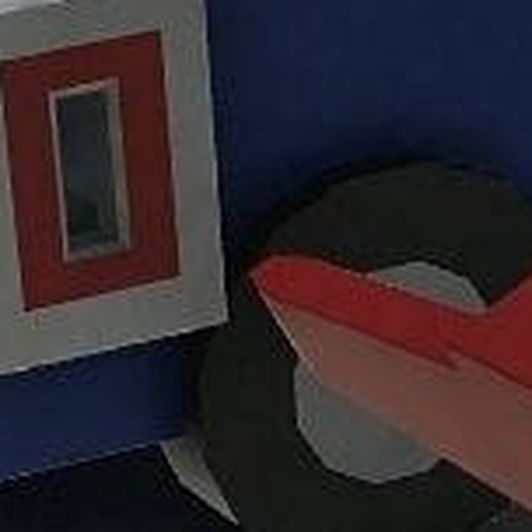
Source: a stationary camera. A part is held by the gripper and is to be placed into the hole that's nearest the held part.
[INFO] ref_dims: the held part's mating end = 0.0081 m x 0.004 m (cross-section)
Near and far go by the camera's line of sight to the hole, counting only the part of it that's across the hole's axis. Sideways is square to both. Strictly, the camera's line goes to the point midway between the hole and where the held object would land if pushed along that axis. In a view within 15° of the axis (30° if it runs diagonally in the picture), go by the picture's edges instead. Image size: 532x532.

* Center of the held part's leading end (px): (278, 298)
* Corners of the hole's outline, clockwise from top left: (54, 96), (113, 84), (127, 244), (70, 257)
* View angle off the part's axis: 32 degrees
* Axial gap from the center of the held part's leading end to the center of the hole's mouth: 31.5 mm
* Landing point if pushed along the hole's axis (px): (89, 195)
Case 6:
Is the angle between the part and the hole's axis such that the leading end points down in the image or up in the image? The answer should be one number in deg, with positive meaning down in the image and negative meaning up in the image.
0
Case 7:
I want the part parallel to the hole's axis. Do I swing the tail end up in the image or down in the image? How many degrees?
0 degrees
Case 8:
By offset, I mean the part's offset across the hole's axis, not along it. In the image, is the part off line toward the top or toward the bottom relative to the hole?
Toward the bottom
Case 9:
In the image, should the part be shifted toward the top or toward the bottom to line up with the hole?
Toward the top
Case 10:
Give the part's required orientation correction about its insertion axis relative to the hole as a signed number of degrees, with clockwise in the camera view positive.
26°
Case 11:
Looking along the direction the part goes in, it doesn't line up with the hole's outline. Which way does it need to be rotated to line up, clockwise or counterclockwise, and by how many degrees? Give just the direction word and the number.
clockwise 26
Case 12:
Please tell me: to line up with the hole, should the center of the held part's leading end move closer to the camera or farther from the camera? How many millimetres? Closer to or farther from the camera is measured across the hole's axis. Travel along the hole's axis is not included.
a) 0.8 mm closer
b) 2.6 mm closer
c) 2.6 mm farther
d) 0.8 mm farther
a
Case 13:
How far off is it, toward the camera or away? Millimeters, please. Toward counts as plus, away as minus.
-0.8 mm
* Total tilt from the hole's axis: 1 degree
